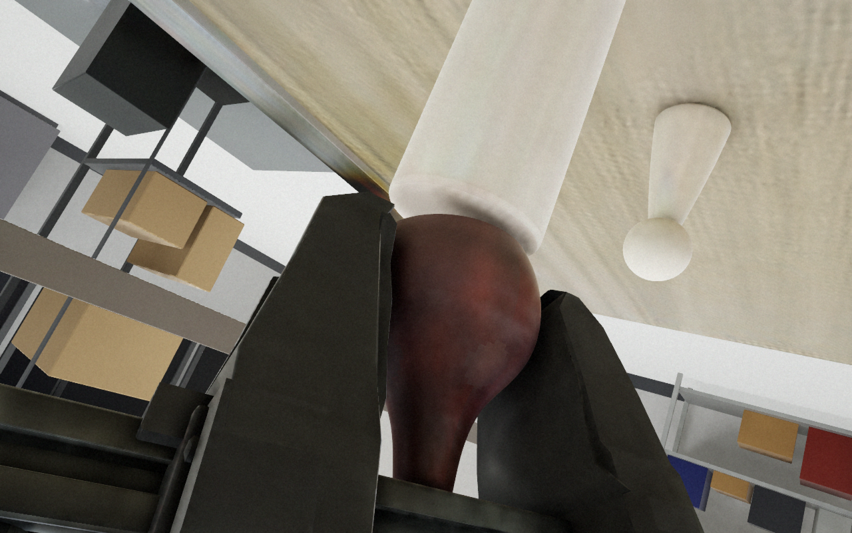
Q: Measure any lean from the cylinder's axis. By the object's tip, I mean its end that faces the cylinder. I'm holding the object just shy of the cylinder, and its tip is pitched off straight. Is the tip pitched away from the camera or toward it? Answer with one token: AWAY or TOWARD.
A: AWAY
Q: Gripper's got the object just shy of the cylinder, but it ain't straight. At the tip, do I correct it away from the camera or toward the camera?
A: Toward
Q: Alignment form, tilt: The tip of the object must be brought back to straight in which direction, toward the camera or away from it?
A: The tip must be brought back 18° toward the camera.
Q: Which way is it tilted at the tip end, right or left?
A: left
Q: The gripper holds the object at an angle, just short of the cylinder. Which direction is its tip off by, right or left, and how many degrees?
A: Left, 12 degrees
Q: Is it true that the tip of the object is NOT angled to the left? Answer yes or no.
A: no
